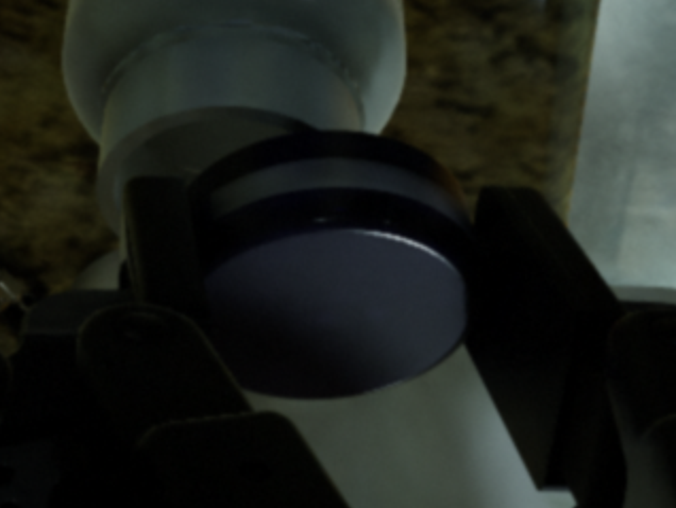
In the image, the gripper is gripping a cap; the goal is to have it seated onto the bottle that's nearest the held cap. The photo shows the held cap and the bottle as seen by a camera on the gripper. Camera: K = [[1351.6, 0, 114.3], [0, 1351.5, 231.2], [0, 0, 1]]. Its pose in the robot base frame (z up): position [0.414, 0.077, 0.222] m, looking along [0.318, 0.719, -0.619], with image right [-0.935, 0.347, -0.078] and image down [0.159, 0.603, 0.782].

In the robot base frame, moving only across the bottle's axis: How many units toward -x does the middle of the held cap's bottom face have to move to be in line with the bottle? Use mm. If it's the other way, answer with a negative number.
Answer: -11.0
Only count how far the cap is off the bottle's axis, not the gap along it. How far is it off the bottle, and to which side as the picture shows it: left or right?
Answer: 11.7 mm to the right
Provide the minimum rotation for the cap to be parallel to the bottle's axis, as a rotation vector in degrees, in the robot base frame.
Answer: [0, 4, 0]
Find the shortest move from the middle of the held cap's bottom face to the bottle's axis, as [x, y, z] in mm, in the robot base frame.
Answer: [11.0, -4.1, 0.0]
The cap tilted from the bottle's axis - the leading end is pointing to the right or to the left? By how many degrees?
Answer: 4° left
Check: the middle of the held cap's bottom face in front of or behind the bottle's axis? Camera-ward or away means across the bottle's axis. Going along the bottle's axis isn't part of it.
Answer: Behind
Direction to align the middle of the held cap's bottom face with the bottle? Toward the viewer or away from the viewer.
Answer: Toward
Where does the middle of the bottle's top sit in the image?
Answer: (227, 197)
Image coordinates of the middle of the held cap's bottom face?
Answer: (315, 231)
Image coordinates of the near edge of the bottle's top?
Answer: (224, 105)
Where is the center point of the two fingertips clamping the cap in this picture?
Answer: (320, 244)
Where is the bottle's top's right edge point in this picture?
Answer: (363, 198)
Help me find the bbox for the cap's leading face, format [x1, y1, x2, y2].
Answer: [165, 127, 467, 319]
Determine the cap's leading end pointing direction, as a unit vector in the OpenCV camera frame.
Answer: [0.01, -0.77, 0.64]
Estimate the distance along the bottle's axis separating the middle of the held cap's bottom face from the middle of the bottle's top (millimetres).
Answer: 4.9
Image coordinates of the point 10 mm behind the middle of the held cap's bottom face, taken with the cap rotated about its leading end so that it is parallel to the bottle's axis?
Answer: (316, 292)
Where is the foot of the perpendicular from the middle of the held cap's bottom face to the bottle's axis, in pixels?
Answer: (226, 225)
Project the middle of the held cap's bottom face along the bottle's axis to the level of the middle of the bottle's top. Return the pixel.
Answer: (314, 203)
